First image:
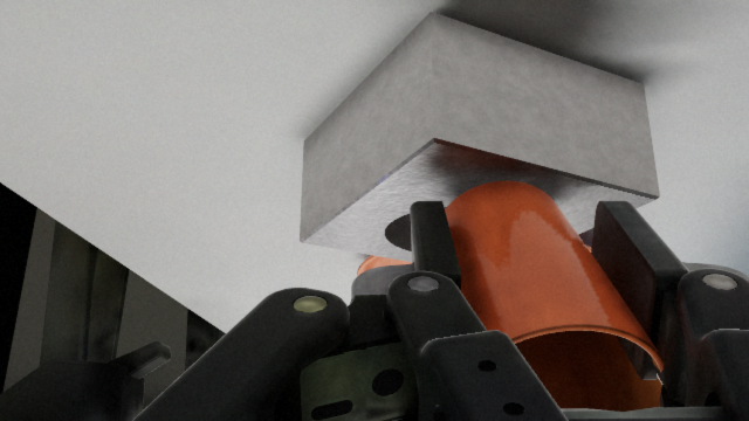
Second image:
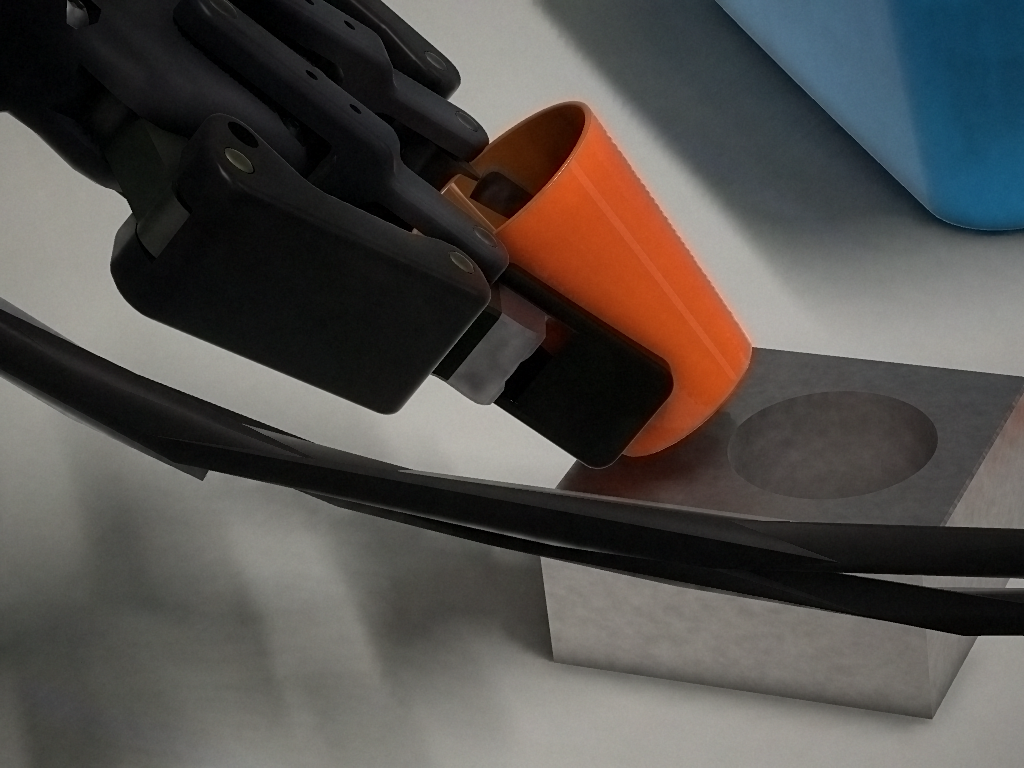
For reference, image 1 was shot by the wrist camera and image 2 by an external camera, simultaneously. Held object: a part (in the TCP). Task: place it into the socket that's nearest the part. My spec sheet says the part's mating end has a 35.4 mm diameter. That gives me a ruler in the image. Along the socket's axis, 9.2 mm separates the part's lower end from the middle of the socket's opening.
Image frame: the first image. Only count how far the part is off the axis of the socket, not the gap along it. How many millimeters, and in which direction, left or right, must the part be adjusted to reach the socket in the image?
10.7 mm, left
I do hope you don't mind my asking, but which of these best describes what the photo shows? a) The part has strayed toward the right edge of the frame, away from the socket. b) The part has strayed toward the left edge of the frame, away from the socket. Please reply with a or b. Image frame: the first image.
a
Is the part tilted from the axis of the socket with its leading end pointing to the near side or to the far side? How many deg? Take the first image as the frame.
32° to the far side
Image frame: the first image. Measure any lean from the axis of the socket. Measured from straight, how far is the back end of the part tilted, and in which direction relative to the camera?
32°, toward the camera
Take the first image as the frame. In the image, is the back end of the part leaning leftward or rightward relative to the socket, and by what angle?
Rightward, 9°
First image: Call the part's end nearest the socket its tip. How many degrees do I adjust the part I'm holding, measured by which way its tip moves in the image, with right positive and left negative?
9°
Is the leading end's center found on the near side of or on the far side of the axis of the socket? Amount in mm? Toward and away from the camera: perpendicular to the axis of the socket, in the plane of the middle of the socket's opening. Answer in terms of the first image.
23.1 mm to the near side
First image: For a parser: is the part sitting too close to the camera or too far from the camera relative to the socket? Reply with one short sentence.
It is too close to the camera.
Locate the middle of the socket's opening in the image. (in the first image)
(453, 233)
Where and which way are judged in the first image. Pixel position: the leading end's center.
(496, 233)
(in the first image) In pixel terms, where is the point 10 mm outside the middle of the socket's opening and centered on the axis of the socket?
(454, 268)
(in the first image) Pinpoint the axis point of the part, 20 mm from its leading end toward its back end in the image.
(515, 289)
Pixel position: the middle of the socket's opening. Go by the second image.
(832, 443)
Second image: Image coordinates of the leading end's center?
(685, 396)
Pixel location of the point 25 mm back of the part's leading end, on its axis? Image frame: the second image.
(597, 297)
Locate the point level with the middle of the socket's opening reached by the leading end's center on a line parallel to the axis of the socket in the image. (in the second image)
(690, 441)
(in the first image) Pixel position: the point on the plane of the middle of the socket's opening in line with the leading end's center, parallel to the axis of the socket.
(494, 197)
